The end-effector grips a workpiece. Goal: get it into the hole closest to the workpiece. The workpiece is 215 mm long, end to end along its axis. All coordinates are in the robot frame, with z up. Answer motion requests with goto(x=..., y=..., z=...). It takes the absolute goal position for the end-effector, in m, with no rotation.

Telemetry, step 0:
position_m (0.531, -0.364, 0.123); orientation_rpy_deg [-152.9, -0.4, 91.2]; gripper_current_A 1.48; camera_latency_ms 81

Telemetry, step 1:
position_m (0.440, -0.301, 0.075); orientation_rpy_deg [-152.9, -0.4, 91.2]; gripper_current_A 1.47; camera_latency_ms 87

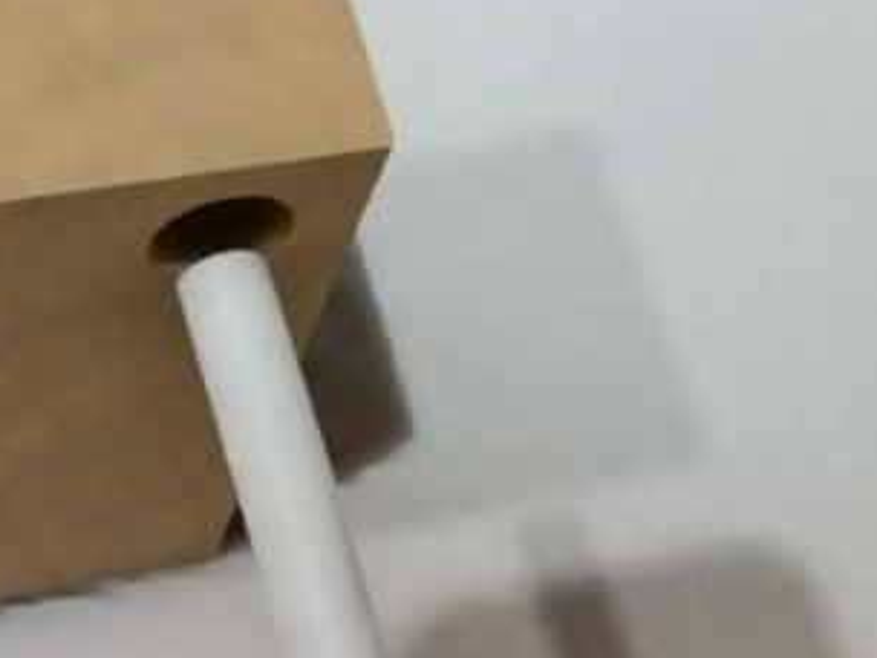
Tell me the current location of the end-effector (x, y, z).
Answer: (0.440, -0.301, 0.075)

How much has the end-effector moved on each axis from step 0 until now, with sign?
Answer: (-0.091, 0.063, -0.048)

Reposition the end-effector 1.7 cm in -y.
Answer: goto(x=0.440, y=-0.318, z=0.075)
